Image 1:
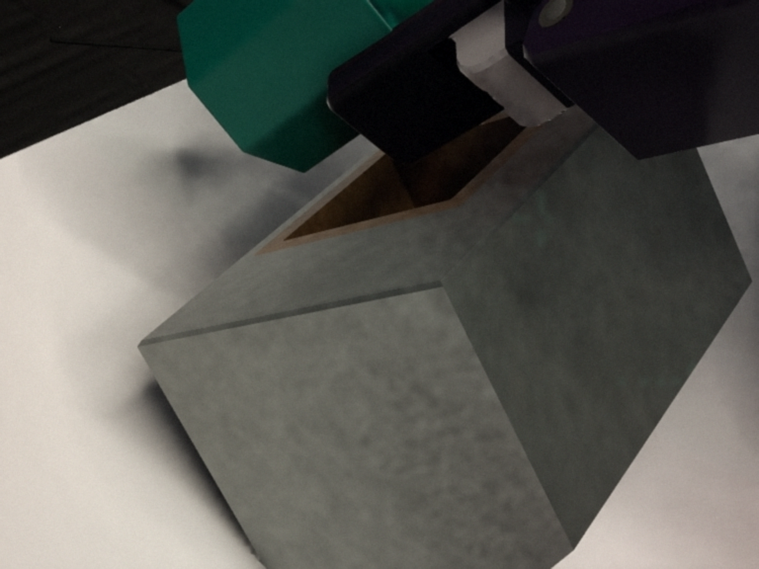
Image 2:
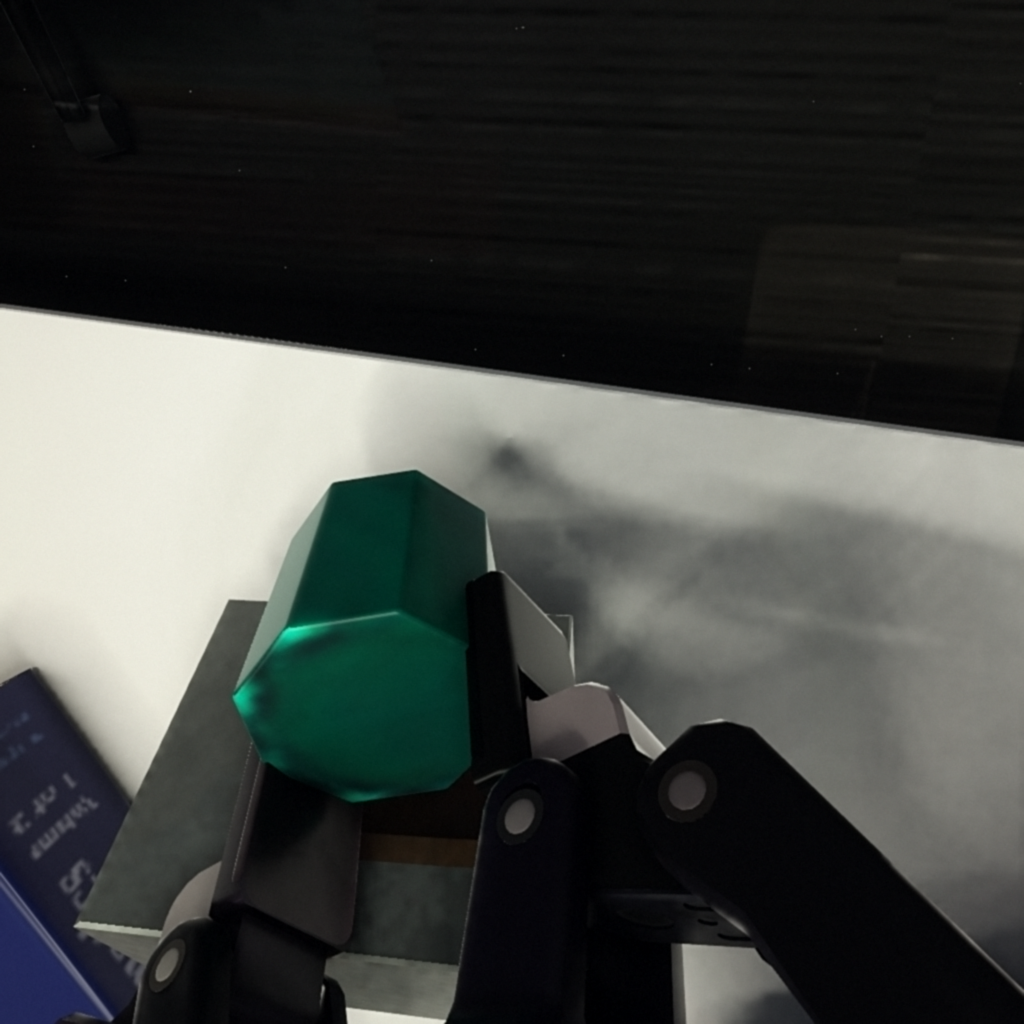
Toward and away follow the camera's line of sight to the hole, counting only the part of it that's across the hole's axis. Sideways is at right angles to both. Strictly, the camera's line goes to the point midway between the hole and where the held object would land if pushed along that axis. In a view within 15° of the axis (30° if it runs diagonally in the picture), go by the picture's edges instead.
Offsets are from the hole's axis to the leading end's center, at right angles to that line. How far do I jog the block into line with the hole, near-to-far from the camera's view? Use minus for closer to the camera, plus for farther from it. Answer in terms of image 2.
+1.7 mm
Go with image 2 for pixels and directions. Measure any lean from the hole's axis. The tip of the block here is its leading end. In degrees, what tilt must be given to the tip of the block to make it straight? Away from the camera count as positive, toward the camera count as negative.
+13°
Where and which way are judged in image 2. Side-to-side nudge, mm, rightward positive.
1.0 mm
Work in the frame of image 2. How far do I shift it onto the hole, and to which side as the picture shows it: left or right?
1.0 mm to the right
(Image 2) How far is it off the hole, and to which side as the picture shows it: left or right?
1.0 mm to the left
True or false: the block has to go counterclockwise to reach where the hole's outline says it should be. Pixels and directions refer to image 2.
False.
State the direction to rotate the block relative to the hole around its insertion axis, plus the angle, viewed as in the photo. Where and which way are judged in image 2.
clockwise, 11°
